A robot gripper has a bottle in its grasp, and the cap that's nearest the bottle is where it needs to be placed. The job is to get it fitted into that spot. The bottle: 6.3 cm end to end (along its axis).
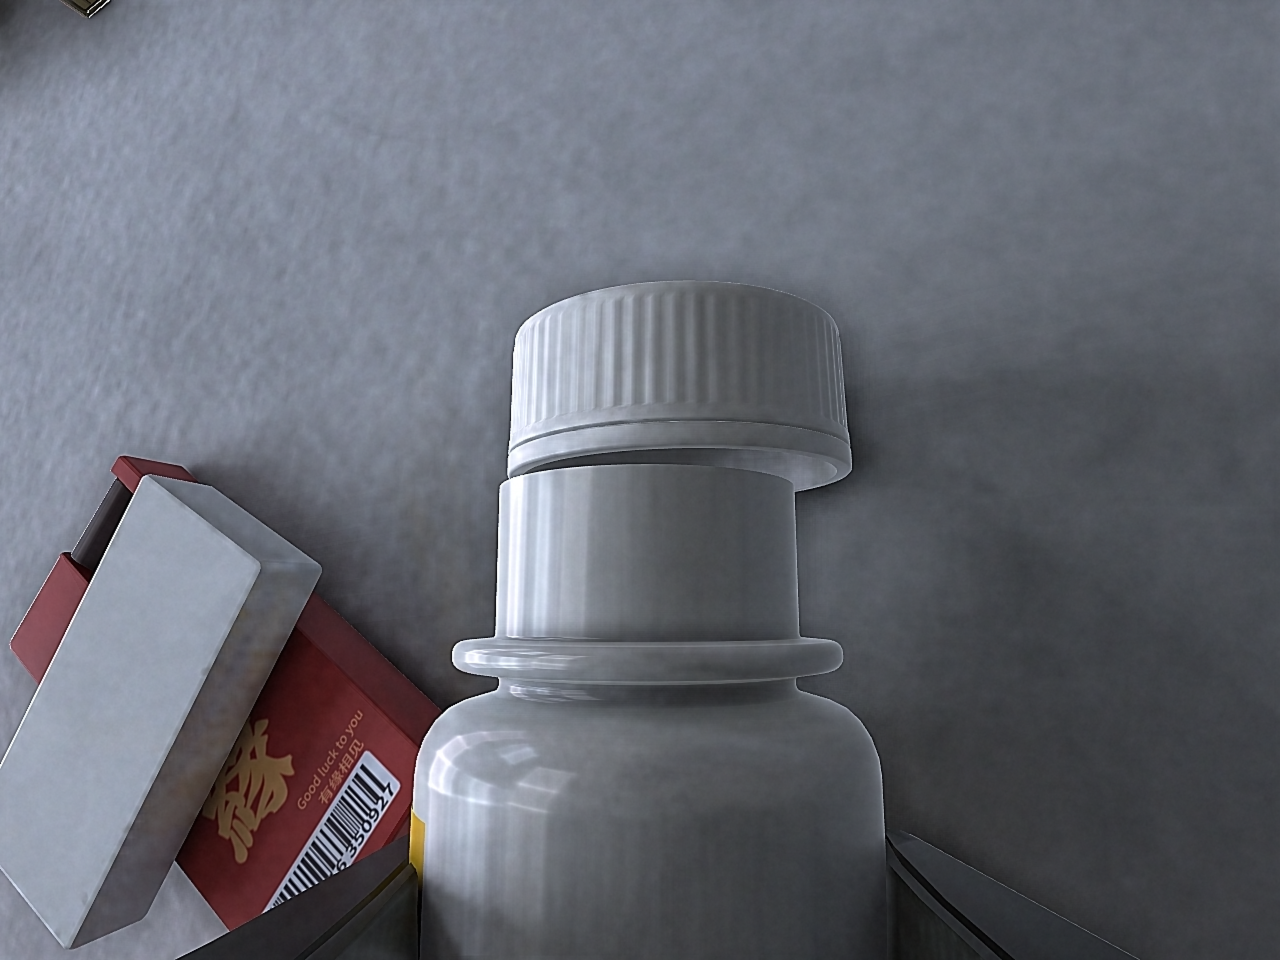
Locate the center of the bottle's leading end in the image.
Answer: (646, 491)
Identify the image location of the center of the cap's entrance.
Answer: (678, 479)
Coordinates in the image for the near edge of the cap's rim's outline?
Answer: (681, 447)
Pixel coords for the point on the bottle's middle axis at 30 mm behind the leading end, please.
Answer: (647, 865)
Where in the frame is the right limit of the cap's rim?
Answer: (834, 476)
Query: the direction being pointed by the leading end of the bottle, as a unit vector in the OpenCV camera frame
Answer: [0.00, -0.99, 0.17]
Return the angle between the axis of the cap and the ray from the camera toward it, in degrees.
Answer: 81 deg
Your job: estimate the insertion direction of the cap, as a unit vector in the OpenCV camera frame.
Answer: [-0.01, -0.99, 0.16]
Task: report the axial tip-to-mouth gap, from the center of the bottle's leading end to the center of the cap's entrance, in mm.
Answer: 2.4 mm
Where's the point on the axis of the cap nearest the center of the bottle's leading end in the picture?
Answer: (678, 503)
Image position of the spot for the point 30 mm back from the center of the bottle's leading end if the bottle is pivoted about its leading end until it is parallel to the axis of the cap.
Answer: (651, 865)
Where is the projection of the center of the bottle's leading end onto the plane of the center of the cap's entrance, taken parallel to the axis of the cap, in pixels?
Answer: (646, 463)
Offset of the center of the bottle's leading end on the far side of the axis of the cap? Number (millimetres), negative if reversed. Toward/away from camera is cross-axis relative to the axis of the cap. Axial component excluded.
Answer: -8.4
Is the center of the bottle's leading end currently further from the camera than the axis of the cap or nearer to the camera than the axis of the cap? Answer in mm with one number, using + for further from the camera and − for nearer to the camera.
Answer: -8.4
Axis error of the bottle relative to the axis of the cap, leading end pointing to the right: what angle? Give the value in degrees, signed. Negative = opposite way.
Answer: 1
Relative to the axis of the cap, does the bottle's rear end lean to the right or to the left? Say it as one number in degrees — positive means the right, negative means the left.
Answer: -1
